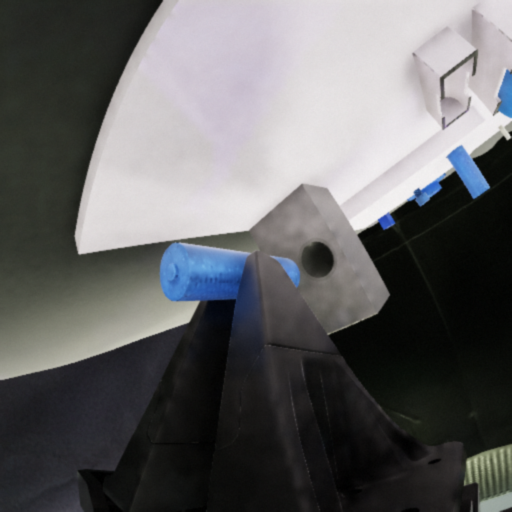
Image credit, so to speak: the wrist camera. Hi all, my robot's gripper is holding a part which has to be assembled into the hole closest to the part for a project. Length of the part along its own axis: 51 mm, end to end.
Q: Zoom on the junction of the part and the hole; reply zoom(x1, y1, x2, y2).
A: zoom(150, 190, 360, 400)
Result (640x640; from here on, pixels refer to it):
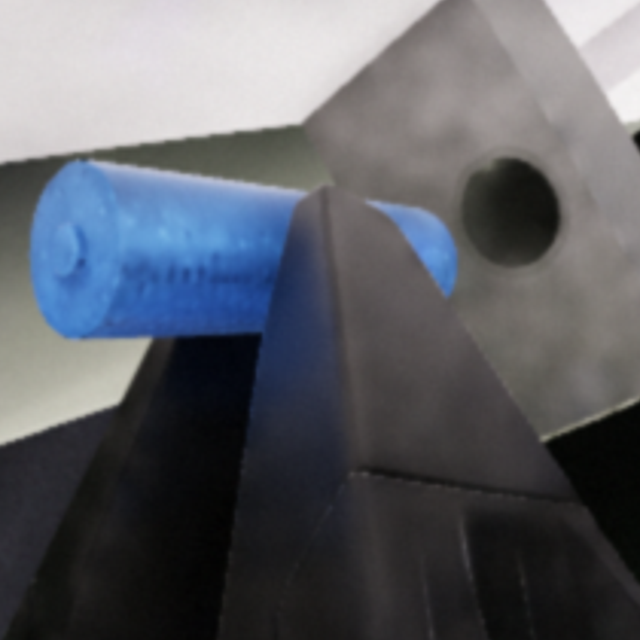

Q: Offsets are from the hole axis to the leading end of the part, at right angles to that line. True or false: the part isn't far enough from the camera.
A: False

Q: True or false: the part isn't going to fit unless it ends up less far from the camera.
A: True

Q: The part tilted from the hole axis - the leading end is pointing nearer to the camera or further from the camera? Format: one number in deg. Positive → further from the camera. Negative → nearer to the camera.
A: +5

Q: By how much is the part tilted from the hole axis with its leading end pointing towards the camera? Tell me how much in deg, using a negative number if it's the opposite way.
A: -5

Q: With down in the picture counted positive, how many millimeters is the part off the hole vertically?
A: 2.0 mm

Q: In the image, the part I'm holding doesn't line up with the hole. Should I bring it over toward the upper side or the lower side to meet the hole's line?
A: upper
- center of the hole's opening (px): (508, 213)
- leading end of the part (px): (410, 265)
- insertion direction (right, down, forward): [0.64, -0.15, 0.76]
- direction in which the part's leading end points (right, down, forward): [0.63, 0.09, 0.77]
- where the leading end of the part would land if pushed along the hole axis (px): (490, 234)
